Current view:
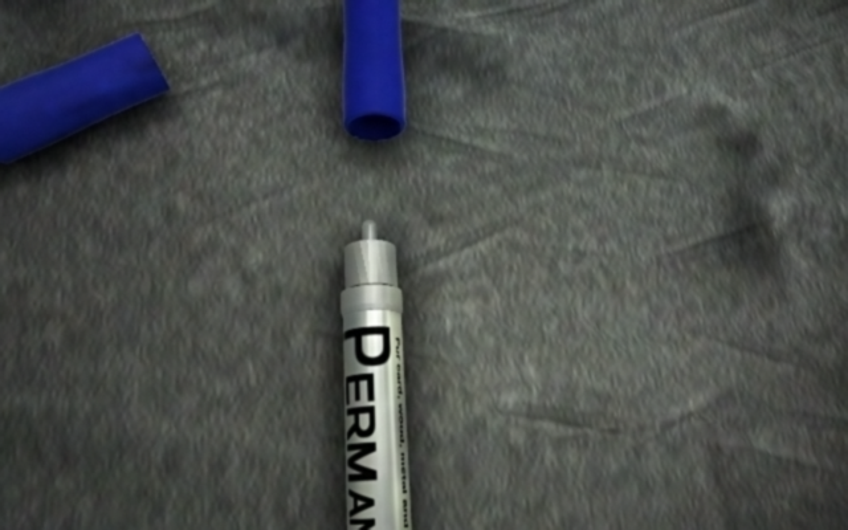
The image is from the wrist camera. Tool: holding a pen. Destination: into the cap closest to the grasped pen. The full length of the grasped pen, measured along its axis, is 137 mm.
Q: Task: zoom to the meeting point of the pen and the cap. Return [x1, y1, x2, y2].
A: [230, 60, 580, 410]
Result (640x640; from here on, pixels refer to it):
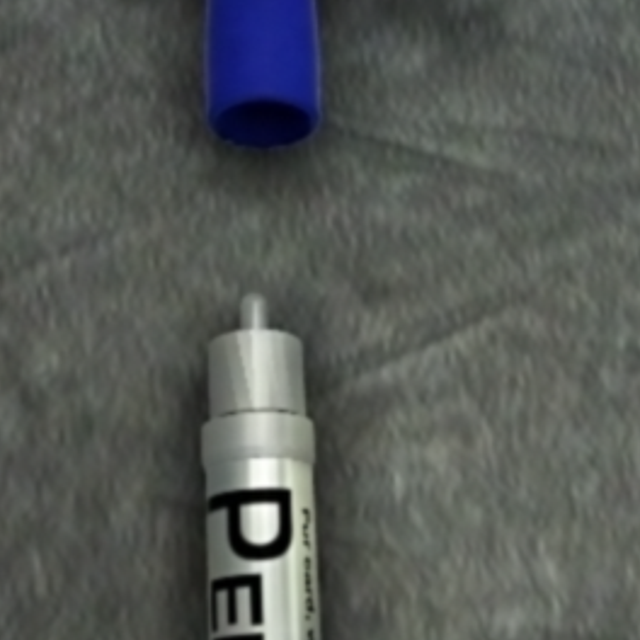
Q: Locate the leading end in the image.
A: [253, 293]
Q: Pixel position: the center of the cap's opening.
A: [263, 124]
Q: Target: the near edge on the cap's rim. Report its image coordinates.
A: [263, 100]
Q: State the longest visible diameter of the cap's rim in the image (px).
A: 98
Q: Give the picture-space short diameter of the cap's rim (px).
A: 46
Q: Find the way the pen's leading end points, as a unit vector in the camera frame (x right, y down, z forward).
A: [-0.06, -0.95, 0.31]
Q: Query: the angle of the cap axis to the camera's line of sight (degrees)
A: 62.3
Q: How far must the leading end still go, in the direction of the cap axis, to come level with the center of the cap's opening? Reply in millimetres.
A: 26.0 mm
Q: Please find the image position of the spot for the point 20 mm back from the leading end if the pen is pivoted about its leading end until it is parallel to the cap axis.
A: [256, 433]
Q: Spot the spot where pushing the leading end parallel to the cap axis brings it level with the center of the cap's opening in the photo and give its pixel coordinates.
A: [250, 125]
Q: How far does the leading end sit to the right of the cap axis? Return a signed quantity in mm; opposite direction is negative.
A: -2.0
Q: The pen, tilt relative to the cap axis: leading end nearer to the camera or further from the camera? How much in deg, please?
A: 3.1° further
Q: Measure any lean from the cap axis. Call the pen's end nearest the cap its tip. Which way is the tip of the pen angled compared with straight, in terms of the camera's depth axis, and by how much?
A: Away from the camera, 3.1°
